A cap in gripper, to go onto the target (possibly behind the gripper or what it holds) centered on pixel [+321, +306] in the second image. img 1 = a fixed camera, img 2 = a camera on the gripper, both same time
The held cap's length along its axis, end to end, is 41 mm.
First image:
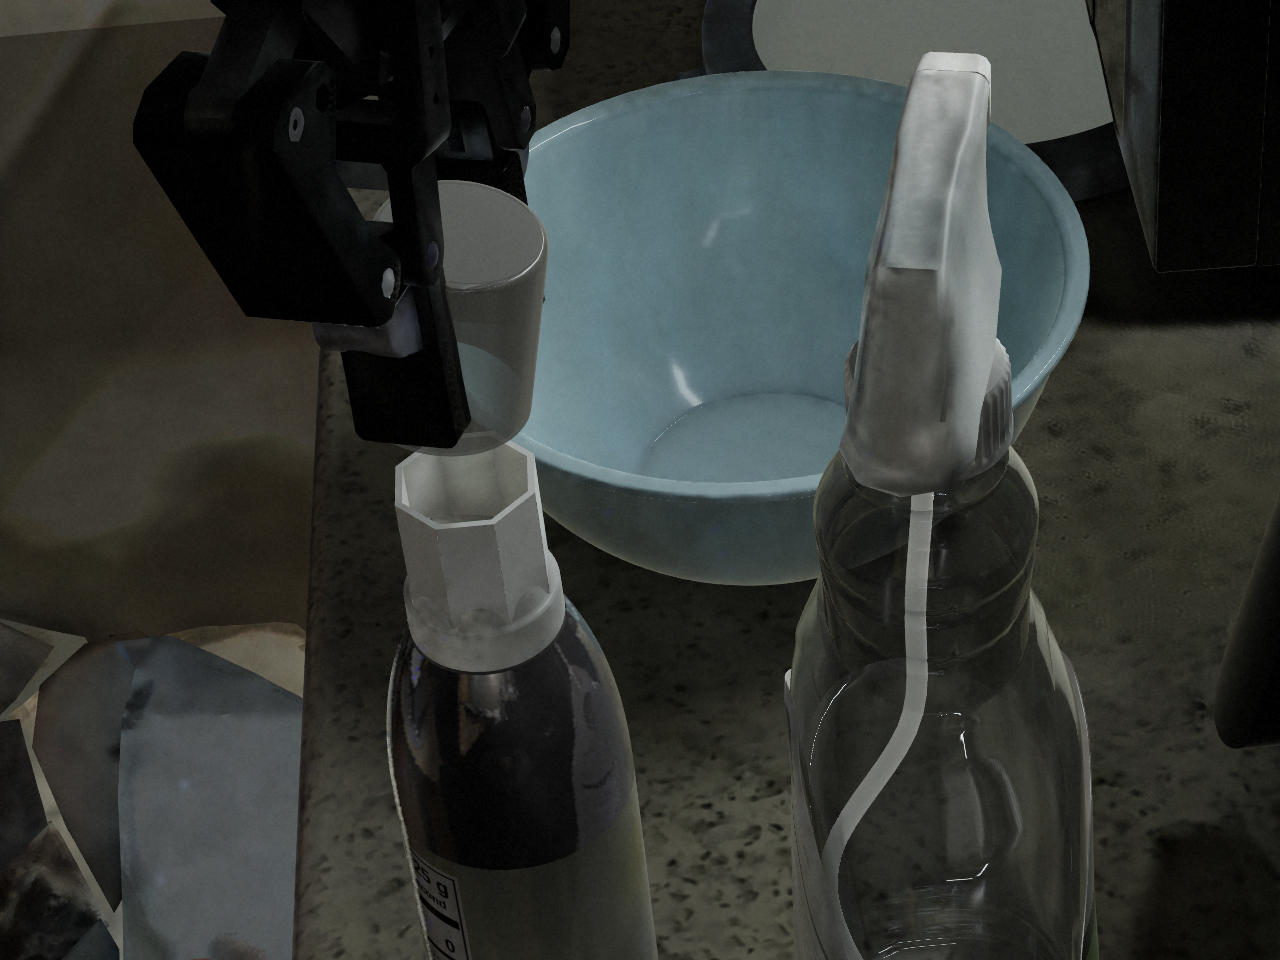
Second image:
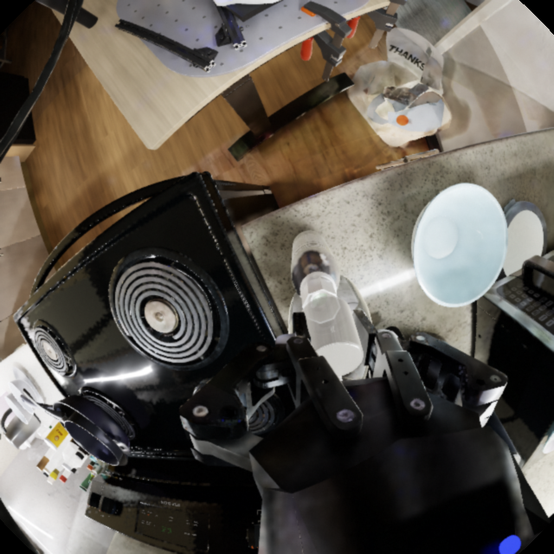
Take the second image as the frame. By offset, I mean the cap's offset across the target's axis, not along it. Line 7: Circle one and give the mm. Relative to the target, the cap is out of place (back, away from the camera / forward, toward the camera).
Forward, toward the camera, 2.3 mm

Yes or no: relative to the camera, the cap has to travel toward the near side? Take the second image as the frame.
No

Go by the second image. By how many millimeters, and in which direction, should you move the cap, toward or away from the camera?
2.3 mm away from the camera

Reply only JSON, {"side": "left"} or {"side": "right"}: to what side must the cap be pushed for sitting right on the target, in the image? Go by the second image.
{"side": "left"}

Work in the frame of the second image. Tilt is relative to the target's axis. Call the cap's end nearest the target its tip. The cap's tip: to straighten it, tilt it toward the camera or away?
Away, by 13°.

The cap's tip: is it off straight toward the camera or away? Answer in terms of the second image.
Toward, by 13°.
